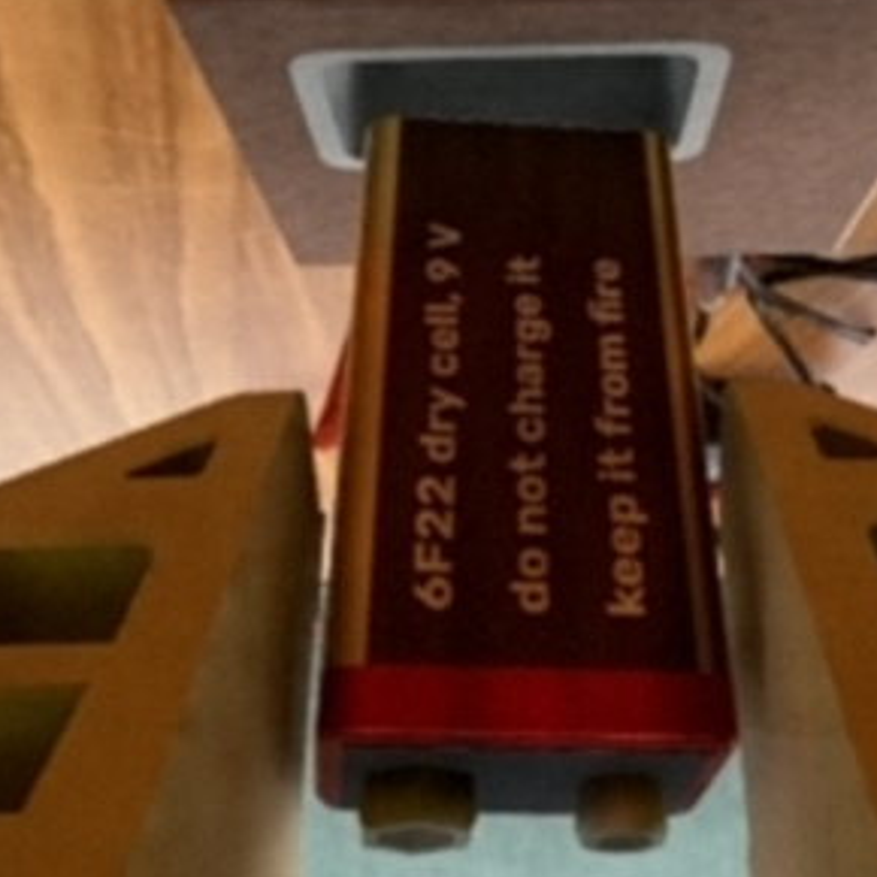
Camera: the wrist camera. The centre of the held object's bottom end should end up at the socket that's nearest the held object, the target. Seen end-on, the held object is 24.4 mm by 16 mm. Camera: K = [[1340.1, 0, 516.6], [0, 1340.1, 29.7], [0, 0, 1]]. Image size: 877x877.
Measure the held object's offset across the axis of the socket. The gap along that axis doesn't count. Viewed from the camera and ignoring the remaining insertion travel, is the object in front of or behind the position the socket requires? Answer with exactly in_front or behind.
behind

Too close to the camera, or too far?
Too far.
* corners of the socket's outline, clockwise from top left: [315, 61], [704, 51], [677, 154], [347, 163]

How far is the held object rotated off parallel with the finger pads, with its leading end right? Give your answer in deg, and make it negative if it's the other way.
0
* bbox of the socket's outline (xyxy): [315, 51, 704, 163]
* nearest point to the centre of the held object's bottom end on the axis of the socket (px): [512, 150]
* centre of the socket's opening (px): [511, 112]

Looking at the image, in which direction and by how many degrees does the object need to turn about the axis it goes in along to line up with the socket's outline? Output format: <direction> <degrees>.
counterclockwise 6

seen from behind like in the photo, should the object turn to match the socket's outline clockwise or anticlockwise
anticlockwise
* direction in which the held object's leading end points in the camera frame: [-0.01, -0.72, 0.70]

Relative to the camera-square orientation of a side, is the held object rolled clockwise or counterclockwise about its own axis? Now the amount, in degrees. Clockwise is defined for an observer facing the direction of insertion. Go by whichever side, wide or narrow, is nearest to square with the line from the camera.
clockwise, 6 degrees
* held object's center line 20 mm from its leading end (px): [514, 396]
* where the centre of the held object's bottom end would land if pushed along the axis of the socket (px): [511, 141]

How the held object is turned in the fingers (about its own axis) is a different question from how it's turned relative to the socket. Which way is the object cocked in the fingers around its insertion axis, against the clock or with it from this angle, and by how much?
With the clock, 7°

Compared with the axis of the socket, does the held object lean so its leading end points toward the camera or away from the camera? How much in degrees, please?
away, 17 degrees
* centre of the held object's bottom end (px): [512, 178]
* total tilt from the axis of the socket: 17 degrees
